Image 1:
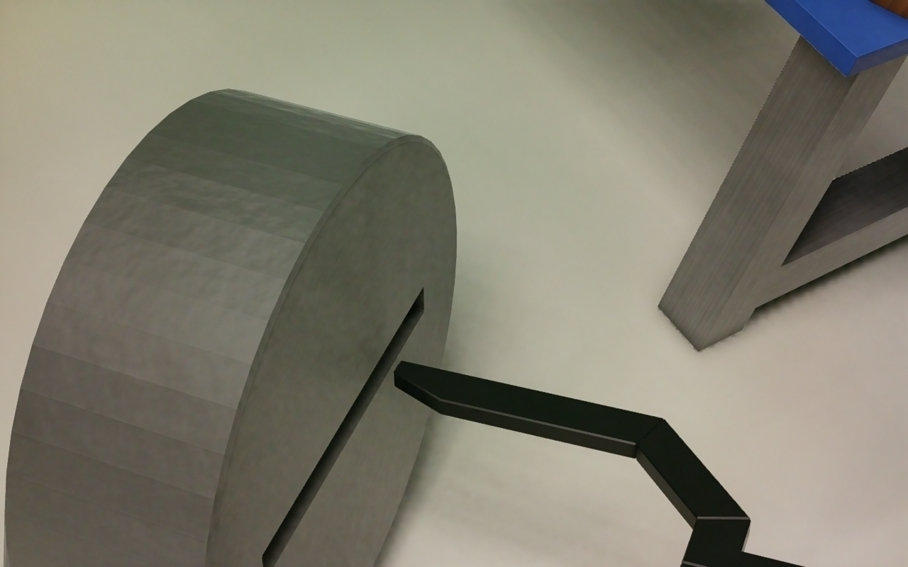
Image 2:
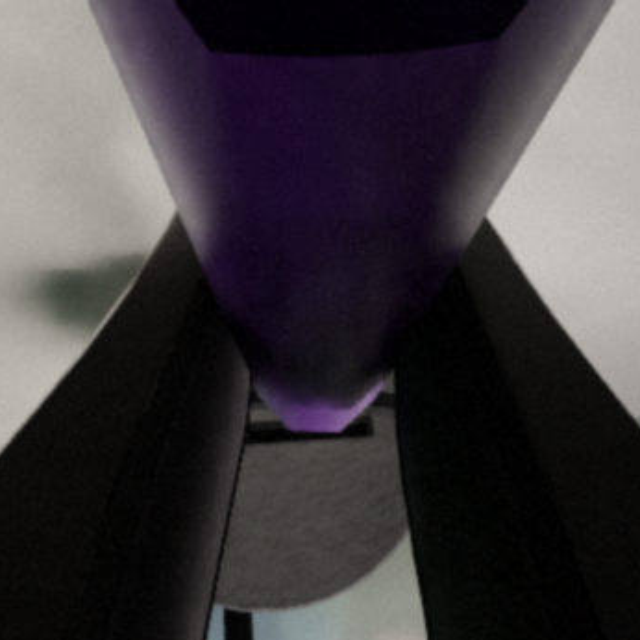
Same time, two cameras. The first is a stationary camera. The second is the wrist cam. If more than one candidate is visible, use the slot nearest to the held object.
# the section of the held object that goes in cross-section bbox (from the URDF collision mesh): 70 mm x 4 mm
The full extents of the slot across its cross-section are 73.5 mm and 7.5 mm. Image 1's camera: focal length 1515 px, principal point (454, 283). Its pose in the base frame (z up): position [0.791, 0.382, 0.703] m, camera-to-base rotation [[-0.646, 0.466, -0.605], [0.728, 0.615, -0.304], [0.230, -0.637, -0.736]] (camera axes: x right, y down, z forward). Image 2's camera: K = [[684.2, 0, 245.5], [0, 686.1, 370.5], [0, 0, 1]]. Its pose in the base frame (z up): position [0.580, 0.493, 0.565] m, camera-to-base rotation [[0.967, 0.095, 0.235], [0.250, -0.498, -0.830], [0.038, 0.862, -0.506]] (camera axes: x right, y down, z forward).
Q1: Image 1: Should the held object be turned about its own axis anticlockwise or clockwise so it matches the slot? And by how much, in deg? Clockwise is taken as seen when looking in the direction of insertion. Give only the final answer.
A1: 6° anticlockwise
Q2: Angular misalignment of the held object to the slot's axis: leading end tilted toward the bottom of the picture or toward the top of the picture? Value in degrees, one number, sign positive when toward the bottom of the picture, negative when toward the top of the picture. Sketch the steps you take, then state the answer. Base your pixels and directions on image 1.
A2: Leading end at (328, 481)
50 mm back along its center line: (590, 547)
If it were straight, that would be at (587, 566)
The difference has a component of 19.0 px toward the top of the picture
At about 5.8 px/mm, that's 19.0 / 5.8 = 3.3 mm
Its tail end leans asin(3.3 / 50) = 4° that way, so its leading end points toward the bottom of the picture
Final answer: 4
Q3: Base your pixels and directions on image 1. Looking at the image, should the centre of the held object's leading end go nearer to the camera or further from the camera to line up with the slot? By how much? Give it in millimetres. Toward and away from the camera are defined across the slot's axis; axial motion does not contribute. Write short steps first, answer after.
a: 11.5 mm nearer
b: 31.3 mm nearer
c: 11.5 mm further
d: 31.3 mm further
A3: Leading end at (328, 481), slot at (350, 422)
Gap along the axis ≈ 3.0 mm
Pushed straight in, it lands at (313, 476)
Its miss has a component of 18.7 px nearer to the camera
Scale that way ≈ 1.63 px/mm
Offset = 18.7 / 1.63 = 11.5 mm
Final answer: c
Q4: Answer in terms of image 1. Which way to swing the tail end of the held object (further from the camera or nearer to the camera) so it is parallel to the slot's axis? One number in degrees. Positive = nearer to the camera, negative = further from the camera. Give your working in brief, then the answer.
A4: If it were straight, the held object would be seen about 72° from end-on
It's seen about 69° from end-on
Its tail end leans 72 - 69 = 3° nearer to the camera, so its leading end points further from the camera
Final answer: -3
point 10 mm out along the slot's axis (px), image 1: (398, 437)
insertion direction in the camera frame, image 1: [-0.93, -0.26, 0.26]
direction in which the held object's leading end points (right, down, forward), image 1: [-0.93, -0.19, 0.30]
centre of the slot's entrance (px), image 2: (261, 432)
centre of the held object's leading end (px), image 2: (311, 433)
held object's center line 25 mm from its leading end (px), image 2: (312, 424)
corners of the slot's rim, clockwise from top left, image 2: (152, 428), (372, 413), (374, 436), (152, 450)
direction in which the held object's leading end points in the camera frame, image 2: [0.09, 0.20, 0.98]
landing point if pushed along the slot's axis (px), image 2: (311, 435)
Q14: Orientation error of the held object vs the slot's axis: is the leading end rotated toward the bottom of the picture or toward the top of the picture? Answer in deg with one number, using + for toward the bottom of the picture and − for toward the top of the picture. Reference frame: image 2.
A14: -5
